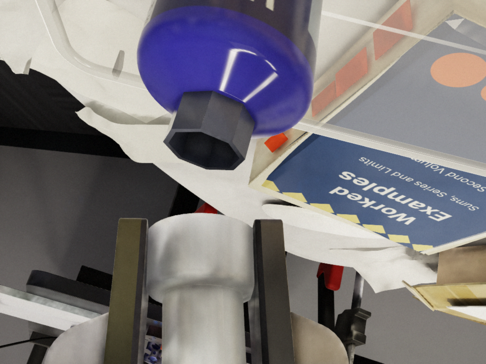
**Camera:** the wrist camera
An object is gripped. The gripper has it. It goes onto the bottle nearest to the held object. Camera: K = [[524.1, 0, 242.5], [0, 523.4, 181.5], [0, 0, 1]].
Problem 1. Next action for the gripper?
Swing the object's rear end 14° left and 8° away from the camera, pivoting on its leading end. Shift the object 6.0 mm left and 2.4 mm toward the camera. Then push it straight on.
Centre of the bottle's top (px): (203, 150)
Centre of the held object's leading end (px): (201, 236)
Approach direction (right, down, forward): [0.24, -0.88, 0.41]
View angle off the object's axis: 66°
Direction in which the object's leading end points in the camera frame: [-0.02, -0.87, 0.50]
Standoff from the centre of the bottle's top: 22.4 mm
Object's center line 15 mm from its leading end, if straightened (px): (184, 293)
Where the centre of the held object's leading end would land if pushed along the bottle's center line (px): (223, 161)
